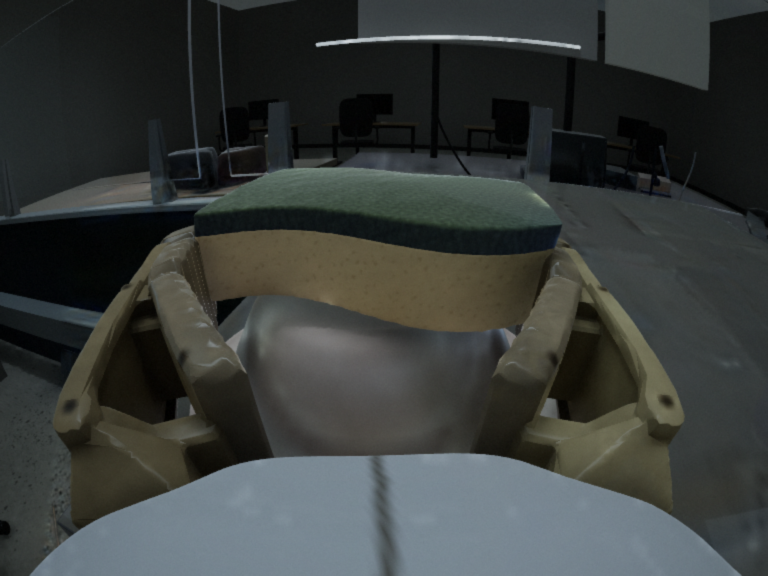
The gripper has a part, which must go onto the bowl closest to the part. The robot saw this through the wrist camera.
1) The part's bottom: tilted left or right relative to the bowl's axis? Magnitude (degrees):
0°
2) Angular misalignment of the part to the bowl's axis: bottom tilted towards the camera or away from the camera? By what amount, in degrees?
0°
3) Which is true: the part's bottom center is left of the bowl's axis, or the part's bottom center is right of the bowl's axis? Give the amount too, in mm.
0.3 mm right
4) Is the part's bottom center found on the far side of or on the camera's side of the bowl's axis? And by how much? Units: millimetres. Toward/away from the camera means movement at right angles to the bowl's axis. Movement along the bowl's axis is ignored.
5.6 mm to the far side
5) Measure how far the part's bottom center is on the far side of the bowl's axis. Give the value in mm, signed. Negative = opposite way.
5.6
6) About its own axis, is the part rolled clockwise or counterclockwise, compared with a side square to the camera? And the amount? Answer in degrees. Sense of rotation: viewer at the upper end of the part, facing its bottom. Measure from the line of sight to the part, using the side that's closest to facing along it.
15° clockwise
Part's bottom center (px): [372, 269]
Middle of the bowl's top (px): [371, 281]
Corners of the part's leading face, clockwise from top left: [193, 301], [291, 229], [507, 247], [523, 345]
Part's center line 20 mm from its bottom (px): [371, 215]
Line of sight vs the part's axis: 67°
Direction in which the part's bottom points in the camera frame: [-0.01, 0.90, 0.44]
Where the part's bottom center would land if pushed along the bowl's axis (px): [372, 274]
